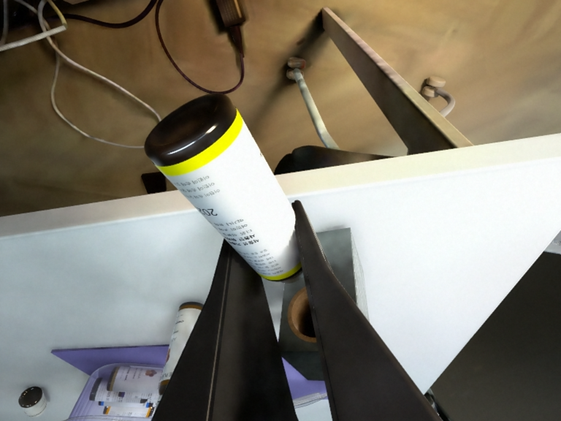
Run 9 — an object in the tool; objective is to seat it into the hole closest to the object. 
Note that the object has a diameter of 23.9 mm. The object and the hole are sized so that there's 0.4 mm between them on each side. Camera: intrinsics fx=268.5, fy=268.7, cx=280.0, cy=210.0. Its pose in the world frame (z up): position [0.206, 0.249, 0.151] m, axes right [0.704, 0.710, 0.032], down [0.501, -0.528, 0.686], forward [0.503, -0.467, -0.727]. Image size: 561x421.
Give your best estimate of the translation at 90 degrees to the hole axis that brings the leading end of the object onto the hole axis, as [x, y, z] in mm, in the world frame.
[0.1, 0.2, 4.0]
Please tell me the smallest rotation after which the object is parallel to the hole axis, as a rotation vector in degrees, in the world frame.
[-1, -3, -2]
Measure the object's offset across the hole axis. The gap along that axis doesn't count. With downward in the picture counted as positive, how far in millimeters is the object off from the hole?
-4.0 mm
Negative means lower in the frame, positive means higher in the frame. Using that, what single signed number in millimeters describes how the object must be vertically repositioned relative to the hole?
-4.0 mm
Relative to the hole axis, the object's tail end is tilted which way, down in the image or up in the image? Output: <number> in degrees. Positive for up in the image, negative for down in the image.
-3
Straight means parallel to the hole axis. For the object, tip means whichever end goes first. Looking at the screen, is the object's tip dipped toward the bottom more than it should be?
No
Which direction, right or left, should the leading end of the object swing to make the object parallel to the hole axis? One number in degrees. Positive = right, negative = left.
-2
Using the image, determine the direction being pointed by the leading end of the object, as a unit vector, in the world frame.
[0.92, -0.38, -0.06]
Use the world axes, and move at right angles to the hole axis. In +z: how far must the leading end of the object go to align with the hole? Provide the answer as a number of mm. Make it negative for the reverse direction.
4.0
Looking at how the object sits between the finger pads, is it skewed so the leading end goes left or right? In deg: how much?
Right, 1°
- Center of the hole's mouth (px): (315, 310)
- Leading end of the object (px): (290, 265)
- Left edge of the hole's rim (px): (291, 314)
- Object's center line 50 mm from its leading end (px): (228, 180)
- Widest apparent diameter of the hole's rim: 52 px
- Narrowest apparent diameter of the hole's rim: 48 px
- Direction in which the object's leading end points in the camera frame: [0.38, 0.62, 0.68]
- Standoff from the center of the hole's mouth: 34.7 mm
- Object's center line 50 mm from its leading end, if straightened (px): (233, 172)
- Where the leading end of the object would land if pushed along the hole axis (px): (314, 303)
